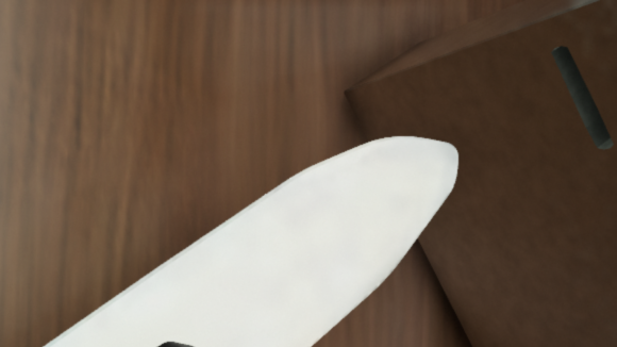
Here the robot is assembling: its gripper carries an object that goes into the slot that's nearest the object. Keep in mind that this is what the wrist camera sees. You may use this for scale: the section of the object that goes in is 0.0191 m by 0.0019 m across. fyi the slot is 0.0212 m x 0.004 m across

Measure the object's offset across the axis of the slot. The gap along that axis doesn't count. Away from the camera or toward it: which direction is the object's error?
Toward the camera.
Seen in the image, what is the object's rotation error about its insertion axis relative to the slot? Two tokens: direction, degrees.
anticlockwise 2.8
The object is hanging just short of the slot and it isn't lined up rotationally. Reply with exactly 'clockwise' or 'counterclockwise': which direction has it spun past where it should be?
counterclockwise
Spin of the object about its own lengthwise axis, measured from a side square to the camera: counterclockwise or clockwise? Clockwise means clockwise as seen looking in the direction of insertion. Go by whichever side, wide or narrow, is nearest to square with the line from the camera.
clockwise
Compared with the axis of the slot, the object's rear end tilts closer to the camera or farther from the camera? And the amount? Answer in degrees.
5.6 deg farther
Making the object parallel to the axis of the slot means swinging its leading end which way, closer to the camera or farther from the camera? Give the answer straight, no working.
farther
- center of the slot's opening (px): [582, 98]
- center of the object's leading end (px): [455, 151]
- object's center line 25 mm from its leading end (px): [340, 227]
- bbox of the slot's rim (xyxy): [552, 45, 611, 149]
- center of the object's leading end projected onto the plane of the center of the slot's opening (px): [586, 58]
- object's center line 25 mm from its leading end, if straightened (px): [349, 226]
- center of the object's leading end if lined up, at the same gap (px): [455, 190]
